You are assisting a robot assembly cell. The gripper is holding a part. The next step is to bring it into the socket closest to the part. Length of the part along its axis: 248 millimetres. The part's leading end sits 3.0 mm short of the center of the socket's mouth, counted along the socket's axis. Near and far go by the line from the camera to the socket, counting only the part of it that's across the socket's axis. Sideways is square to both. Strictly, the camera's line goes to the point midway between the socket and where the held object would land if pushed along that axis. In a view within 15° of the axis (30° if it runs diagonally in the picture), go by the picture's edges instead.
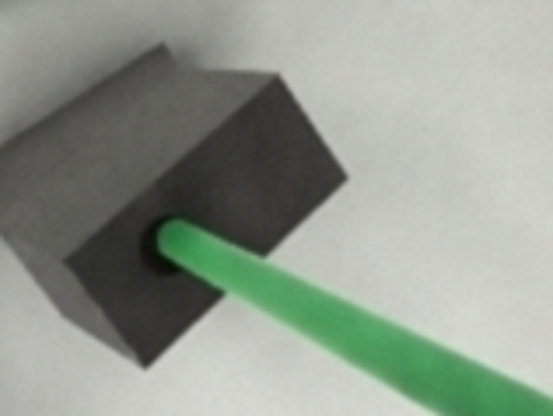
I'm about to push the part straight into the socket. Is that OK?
Not yet. Tilt the part's tail end 2° up in the image and 6° away from the camera, pivoting on its leading end. Shift the part 1.8 mm down in the image. Then push it straight in.
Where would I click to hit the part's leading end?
(176, 239)
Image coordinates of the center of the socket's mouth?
(167, 245)
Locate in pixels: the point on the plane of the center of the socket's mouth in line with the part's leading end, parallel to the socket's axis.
(170, 237)
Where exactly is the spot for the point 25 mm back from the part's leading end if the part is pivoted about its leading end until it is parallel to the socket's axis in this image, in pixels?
(228, 258)
